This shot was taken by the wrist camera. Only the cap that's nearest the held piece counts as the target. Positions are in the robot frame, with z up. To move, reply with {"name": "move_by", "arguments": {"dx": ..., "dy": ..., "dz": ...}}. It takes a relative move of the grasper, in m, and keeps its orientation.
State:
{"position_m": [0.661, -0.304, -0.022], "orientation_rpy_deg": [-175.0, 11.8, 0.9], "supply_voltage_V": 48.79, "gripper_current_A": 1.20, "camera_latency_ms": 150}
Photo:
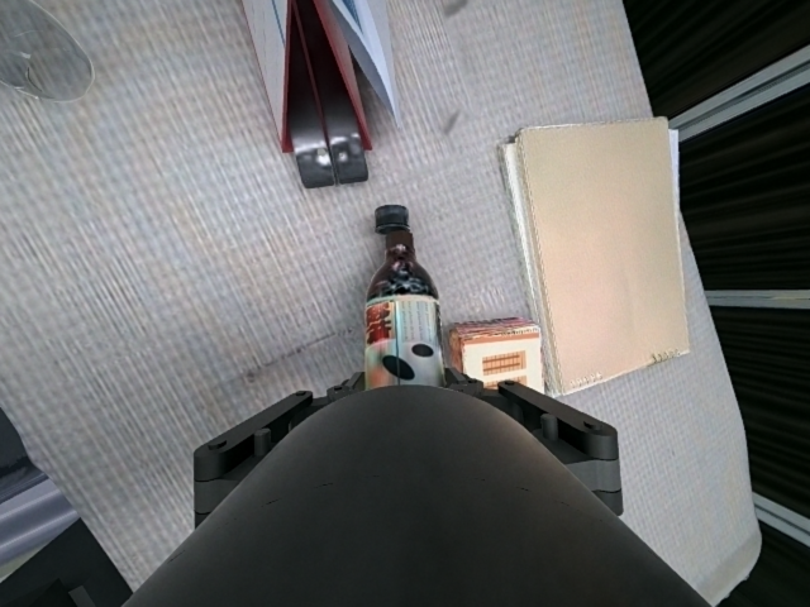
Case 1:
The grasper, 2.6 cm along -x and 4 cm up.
{"name": "move_by", "arguments": {"dx": -0.026, "dy": 0.000, "dz": 0.040}}

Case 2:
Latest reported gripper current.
1.20 A
